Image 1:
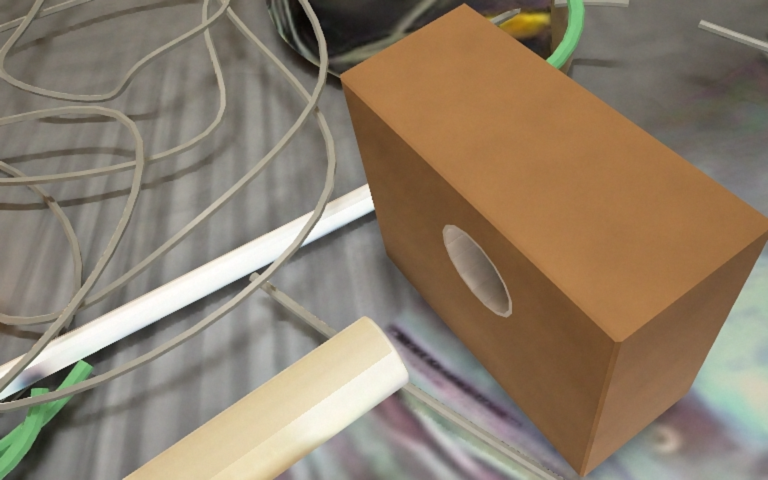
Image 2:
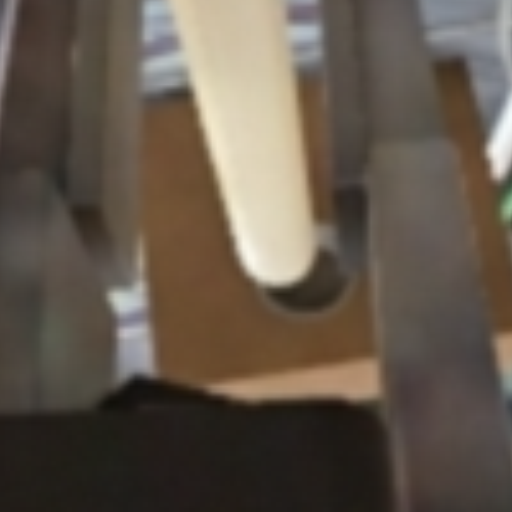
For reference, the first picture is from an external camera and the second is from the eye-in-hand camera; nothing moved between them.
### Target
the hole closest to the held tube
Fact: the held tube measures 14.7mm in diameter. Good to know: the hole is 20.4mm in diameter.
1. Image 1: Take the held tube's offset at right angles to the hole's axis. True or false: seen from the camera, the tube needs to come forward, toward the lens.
False

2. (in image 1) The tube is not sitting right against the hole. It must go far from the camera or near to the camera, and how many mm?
Far from the camera, by 6.0 mm.

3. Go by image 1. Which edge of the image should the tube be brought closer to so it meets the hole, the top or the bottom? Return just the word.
top

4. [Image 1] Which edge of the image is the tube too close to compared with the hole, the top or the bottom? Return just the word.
bottom
